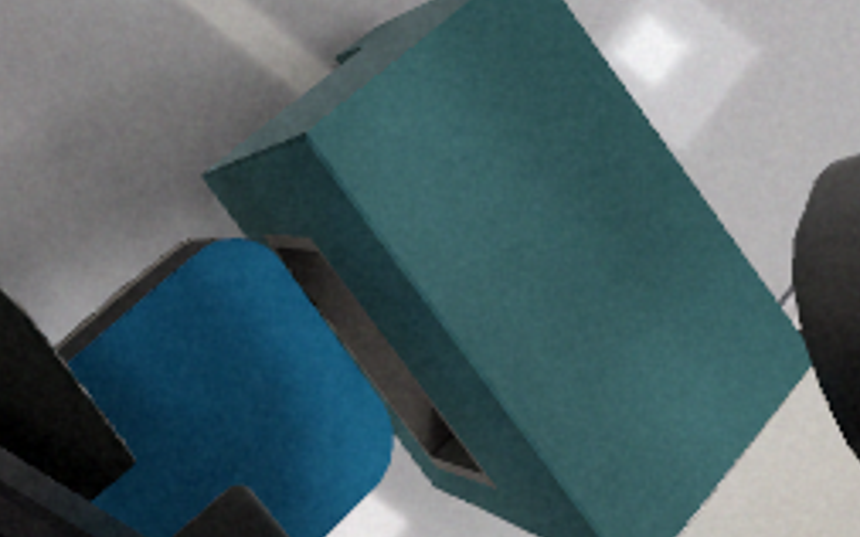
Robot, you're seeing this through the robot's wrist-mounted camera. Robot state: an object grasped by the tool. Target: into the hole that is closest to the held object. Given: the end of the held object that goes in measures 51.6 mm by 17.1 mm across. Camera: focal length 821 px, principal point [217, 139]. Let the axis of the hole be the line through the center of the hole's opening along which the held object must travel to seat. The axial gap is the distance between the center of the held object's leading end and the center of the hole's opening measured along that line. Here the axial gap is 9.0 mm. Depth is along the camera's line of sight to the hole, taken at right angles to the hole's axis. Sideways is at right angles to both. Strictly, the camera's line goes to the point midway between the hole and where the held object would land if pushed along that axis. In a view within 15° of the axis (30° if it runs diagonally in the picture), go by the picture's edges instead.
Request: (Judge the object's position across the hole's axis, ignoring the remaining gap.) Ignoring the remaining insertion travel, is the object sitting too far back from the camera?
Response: No.

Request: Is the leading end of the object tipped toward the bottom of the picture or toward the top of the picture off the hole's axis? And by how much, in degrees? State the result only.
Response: down, 1°

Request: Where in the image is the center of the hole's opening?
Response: [375, 357]

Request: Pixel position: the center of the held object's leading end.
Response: [314, 326]

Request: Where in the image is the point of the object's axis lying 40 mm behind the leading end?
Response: [135, 485]

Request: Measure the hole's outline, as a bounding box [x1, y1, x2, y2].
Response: [275, 247, 479, 472]

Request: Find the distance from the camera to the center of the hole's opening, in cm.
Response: 16.7 cm

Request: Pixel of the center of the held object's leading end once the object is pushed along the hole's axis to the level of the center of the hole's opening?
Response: [350, 293]

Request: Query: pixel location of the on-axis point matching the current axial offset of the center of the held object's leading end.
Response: [343, 389]

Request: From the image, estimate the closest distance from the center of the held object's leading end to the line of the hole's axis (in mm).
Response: 19.2 mm
